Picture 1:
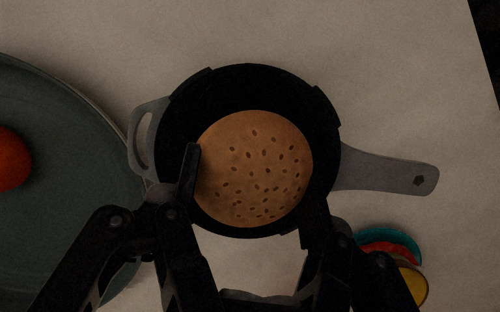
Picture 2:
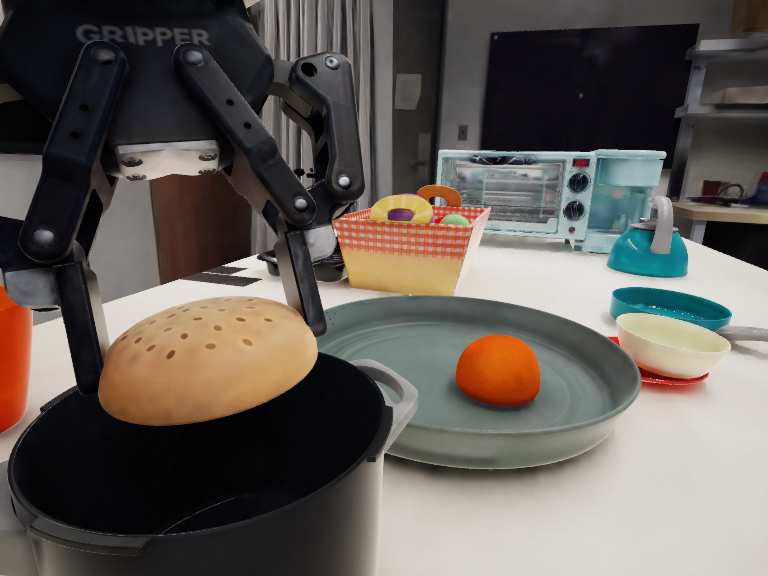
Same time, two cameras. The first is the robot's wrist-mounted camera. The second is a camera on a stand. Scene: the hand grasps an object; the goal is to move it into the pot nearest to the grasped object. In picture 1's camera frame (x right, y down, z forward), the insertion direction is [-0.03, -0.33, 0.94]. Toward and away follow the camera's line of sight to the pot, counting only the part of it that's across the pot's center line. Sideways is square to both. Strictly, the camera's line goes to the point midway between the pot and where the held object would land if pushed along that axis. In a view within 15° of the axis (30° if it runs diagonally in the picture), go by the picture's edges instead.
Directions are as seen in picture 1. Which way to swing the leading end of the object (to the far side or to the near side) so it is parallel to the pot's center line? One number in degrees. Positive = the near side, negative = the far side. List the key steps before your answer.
Leading end at x=250, y=168
20 mm back along its center line: x=254, y=185
If it were straight, that would be at x=251, y=183
The difference has a component of 2.2 px to the far side
At about 1.84 px/mm, that's 2.2 / 1.84 = 1.2 mm
Its back end leans asin(1.2 / 20) = 3° that way, so its leading end points to the near side
So: -3
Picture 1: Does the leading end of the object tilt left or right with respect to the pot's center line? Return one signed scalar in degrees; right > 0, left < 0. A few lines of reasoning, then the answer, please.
Leading end at x=250, y=168
20 mm back along its center line: x=254, y=185
If it were straight, that would be at x=251, y=183
The difference has a component of 2.7 px right
At about 2.03 px/mm, that's 2.7 / 2.03 = 1.3 mm
Its back end leans asin(1.3 / 20) = 4° that way, so its leading end points left
So: -4
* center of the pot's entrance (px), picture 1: x=248, y=160
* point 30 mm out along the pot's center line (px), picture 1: x=250, y=181
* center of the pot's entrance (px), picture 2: x=220, y=408
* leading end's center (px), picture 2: x=217, y=369
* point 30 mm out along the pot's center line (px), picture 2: x=215, y=325
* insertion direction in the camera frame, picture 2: [-0.03, 0.97, 0.26]
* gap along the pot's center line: 15.1 mm
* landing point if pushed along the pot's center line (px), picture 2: x=220, y=410
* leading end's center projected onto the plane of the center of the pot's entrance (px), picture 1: x=249, y=159
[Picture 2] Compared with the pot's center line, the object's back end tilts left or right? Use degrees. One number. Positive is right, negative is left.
-5
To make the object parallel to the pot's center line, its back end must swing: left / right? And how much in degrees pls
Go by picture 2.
right, 5°
